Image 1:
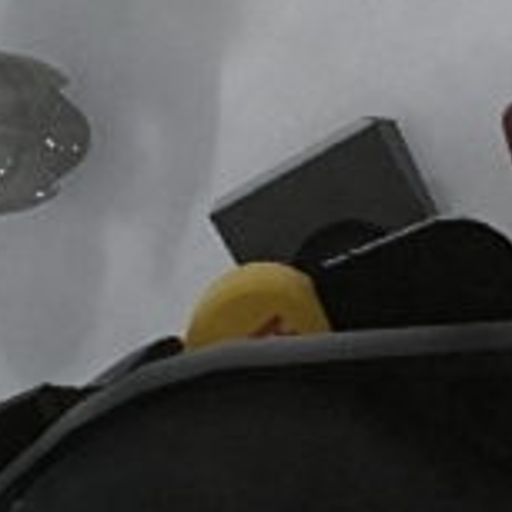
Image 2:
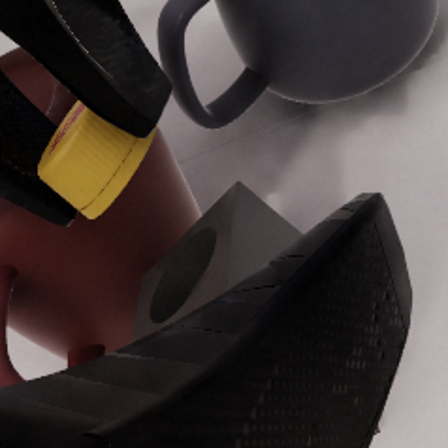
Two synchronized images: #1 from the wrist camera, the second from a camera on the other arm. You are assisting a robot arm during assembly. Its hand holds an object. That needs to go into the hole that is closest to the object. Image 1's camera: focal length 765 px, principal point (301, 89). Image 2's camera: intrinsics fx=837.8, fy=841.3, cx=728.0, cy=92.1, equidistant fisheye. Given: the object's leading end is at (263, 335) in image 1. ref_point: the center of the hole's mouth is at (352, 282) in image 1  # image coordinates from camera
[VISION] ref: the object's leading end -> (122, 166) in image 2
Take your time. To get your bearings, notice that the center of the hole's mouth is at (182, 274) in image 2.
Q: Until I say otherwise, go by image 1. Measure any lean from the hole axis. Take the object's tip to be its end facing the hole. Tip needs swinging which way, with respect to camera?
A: Toward the camera.

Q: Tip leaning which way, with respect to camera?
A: Away from the camera.

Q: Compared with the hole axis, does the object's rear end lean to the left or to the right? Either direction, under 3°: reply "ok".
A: ok
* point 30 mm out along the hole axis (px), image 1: (365, 318)
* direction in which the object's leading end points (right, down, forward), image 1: [-0.03, 0.03, 1.00]
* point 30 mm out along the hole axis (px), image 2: (100, 208)
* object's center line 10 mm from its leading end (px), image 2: (92, 141)
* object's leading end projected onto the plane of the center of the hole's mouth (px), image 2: (223, 251)
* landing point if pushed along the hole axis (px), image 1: (266, 290)

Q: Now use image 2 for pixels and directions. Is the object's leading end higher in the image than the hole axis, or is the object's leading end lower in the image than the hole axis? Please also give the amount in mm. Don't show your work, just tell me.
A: higher, 12 mm

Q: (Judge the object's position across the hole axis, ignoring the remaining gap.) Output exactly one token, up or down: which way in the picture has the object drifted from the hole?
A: up
